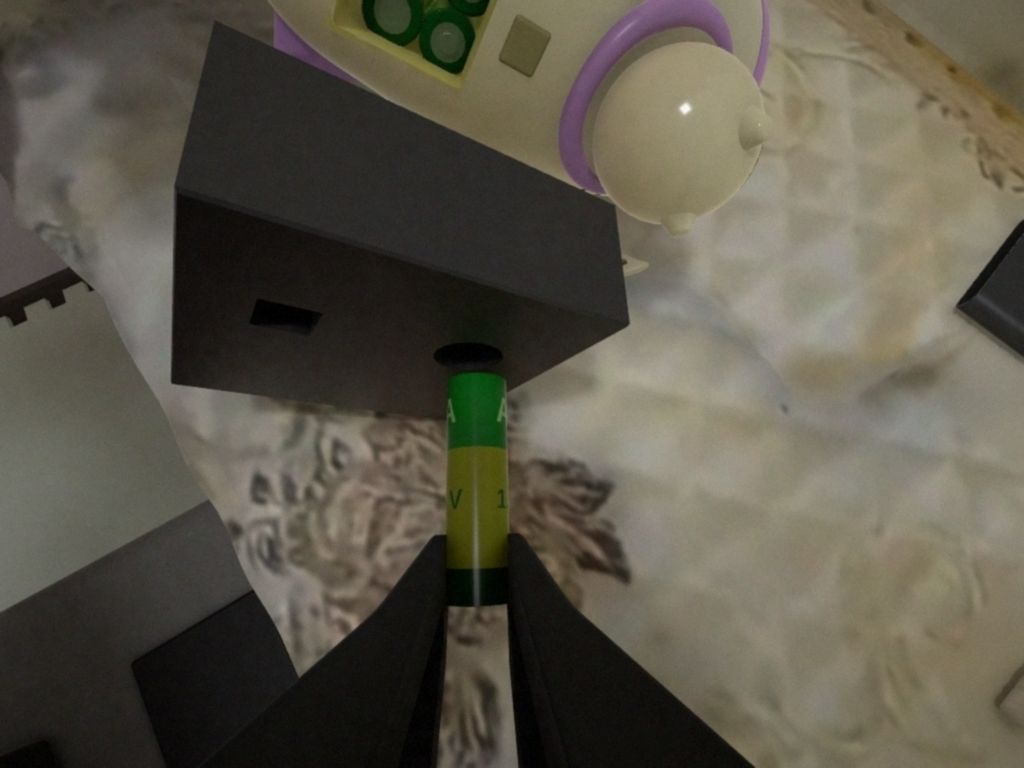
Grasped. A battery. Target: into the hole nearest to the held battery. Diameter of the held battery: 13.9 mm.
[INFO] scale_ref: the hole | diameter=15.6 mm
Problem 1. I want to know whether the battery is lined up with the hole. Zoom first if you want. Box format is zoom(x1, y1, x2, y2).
zoom(290, 310, 610, 630)
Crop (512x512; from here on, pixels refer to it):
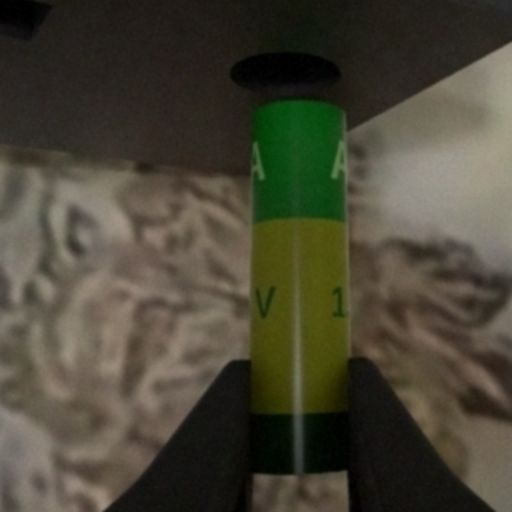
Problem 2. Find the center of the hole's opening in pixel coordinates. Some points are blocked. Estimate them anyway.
x=285, y=75
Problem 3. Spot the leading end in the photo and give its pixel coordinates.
x=299, y=106
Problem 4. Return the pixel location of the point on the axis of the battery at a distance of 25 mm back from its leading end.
x=299, y=274
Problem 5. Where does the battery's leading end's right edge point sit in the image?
x=345, y=106
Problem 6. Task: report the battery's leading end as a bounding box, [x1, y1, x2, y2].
[252, 90, 345, 121]
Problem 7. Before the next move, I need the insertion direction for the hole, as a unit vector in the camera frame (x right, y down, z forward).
[-0.03, -0.94, 0.34]
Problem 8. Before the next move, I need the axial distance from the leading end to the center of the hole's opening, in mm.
1.7
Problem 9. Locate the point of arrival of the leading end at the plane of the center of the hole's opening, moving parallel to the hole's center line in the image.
x=299, y=96
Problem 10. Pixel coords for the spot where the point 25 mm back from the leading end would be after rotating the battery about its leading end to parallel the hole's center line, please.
x=300, y=273
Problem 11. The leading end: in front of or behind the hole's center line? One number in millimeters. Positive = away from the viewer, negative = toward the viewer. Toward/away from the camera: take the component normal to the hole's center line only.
8.1
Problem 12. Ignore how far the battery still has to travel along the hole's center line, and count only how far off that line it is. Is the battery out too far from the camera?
Yes
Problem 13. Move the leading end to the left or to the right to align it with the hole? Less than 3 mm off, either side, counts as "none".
none
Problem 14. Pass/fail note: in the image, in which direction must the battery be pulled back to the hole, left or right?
Left
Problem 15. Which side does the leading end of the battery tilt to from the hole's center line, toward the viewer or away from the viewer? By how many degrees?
2° toward
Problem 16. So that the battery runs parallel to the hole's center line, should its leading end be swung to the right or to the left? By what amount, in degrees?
0°
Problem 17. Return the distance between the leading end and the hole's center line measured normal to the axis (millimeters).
8.4
